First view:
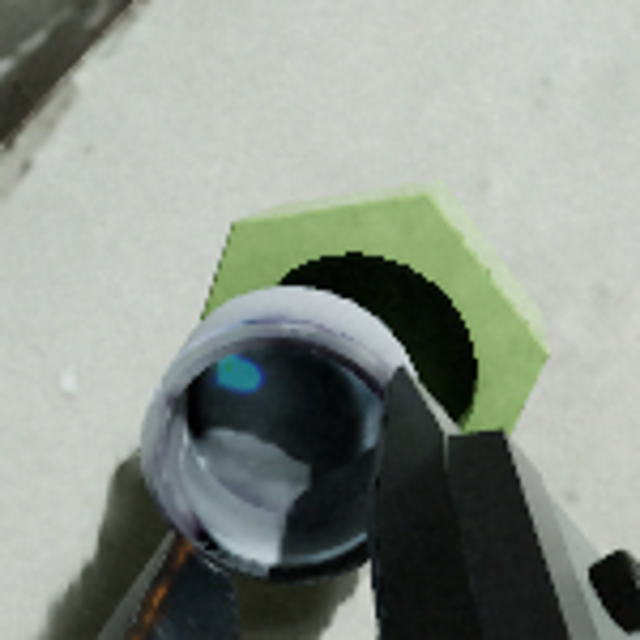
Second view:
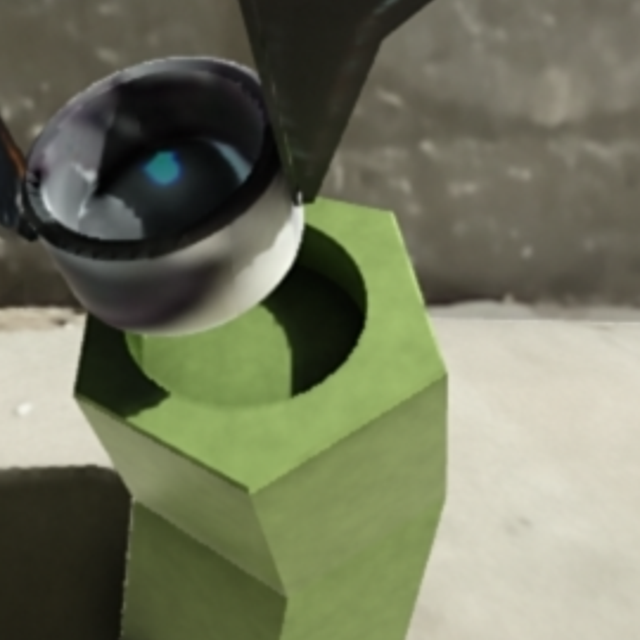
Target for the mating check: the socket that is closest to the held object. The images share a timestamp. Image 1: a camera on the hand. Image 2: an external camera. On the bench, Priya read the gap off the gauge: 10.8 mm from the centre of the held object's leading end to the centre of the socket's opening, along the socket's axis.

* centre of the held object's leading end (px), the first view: (295, 409)
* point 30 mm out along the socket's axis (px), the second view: (183, 106)
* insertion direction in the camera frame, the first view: [0.15, -0.32, 0.94]
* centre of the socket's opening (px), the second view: (238, 298)
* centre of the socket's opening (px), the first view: (354, 377)
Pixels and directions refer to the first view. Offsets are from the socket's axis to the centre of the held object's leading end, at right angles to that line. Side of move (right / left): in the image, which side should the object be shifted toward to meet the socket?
Right
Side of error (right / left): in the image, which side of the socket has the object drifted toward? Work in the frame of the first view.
Left
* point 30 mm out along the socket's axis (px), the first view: (313, 448)
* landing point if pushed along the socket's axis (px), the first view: (311, 386)
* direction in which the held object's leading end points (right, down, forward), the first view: [0.07, -0.43, 0.90]
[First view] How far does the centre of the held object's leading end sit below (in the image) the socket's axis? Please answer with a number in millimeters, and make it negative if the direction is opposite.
1
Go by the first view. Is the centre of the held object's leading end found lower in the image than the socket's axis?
yes
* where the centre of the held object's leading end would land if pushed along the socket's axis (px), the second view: (197, 287)
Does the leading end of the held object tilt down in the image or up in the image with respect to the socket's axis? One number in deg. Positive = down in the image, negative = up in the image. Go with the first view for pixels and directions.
-7
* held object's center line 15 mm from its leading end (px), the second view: (143, 147)
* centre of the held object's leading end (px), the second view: (178, 230)
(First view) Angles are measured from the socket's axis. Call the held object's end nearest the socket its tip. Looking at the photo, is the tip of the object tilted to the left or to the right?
To the left.
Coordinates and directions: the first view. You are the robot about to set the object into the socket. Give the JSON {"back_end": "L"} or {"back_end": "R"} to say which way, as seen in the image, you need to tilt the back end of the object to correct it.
{"back_end": "L"}
